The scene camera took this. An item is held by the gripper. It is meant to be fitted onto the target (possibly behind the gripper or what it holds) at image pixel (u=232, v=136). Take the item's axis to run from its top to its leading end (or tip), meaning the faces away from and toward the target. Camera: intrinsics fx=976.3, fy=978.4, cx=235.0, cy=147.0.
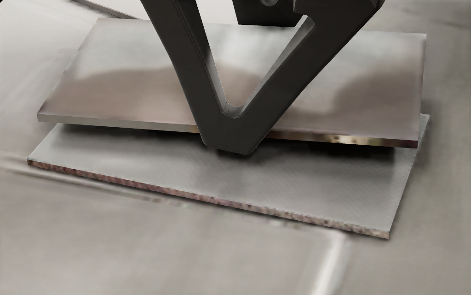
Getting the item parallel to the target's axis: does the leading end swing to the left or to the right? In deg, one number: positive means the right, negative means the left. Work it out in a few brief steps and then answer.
Leading end at (241, 79)
10 mm back along its center line: (239, 52)
If it were straight, that would be at (240, 52)
The difference has a component of 0.3 px to the left
At about 3.16 px/mm, that's 0.3 / 3.16 = 0.1 mm
Its top leans asin(0.1 / 10) = 1° that way, so its leading end points to the right
Answer: -1
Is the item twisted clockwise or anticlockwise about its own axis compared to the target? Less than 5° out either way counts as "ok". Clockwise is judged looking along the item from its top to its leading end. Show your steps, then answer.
Across its leading end, its midline runs from (70, 68) to (422, 90)
Matched to the target, that would run from (81, 54) to (419, 106)
So it's rolled about 9° anticlockwise
Answer: Anticlockwise
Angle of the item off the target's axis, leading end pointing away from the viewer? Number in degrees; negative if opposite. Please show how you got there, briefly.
If it were straight, the item would be seen about 58° from end-on
It's seen about 58° from end-on
Its top leans 58 - 58 = 0°
Answer: 0
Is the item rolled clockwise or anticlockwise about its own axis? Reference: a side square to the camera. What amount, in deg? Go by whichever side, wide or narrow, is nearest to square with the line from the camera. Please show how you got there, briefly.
Across its leading end, its midline runs from (70, 68) to (422, 90)
Square to the camera, that would run from (62, 87) to (420, 70)
So it's rolled about 12° clockwise
Answer: 12° clockwise
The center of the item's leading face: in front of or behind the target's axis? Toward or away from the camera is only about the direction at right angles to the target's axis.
Behind
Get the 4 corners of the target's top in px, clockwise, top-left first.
(110, 60), (431, 113), (390, 233), (25, 159)
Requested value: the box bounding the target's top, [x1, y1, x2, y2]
[25, 60, 431, 233]
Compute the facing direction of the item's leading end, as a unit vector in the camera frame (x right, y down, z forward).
[0.04, 0.81, 0.58]
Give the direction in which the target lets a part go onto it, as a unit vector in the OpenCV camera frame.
[0.03, 0.81, 0.59]
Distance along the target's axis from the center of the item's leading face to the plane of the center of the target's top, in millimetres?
11.3 mm
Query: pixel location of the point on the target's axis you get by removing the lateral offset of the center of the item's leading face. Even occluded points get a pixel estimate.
(231, 106)
